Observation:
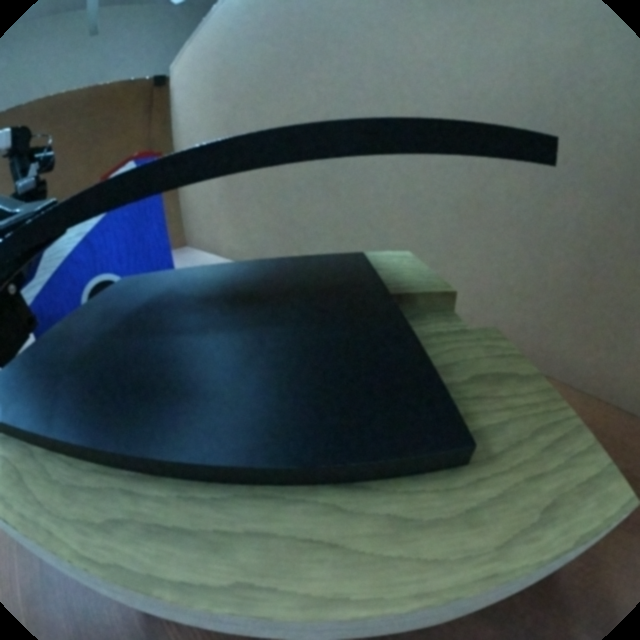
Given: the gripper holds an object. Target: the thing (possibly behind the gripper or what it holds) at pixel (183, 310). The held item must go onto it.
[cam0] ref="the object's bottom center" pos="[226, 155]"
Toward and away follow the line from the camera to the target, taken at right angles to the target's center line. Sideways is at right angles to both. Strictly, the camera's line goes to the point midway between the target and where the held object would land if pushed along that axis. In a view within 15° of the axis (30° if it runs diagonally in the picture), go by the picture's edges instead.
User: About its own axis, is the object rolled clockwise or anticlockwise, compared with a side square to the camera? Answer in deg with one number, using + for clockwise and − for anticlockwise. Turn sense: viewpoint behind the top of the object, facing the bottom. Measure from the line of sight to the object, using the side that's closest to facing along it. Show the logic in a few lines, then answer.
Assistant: Across its bottom, its midline runs from [80, 206] to [433, 134]
Square to the camera, that would run from [55, 222] to [408, 132]
So it's rolled about 17° clockwise
=> 17
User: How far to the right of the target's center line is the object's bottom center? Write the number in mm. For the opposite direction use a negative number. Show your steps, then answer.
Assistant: Bottom at [226, 155], target at [183, 310]
Gap along the axis ≈ 45.6 mm
Pushed straight on, it lands at [244, 289]
Its miss has a component of 64.1 px to the right
Scale that way ≈ 2.98 px/mm
Offset = 64.1 / 2.98 = 21.5 mm
=> 21.5
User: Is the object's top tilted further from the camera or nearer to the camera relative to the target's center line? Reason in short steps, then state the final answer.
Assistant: Bottom at [226, 155]
10 mm back along its center line: [220, 125]
If it were straight, that would be at [224, 125]
The difference has a component of 1.2 px nearer to the camera
At about 0.77 px/mm, that's 1.2 / 0.77 = 1.6 mm
Its top leans asin(1.6 / 10) = 9° that way, so its bottom points further from the camera
=> Nearer
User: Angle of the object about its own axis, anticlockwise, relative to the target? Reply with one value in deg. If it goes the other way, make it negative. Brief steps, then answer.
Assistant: Across its bottom, its midline runs from [80, 206] to [433, 134]
Matched to the target, that would run from [79, 207] to [431, 134]
So it's rolled about 1° clockwise
=> -1
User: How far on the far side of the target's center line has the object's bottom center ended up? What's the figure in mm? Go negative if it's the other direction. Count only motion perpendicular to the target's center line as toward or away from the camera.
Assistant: 6.9
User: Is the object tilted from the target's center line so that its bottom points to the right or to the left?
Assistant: Right
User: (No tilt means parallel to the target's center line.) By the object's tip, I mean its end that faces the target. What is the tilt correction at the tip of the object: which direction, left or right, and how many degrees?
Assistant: Left, 7°
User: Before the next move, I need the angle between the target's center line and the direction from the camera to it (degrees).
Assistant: 70
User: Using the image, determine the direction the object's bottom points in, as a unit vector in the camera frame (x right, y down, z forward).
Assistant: [0.12, 0.78, 0.61]
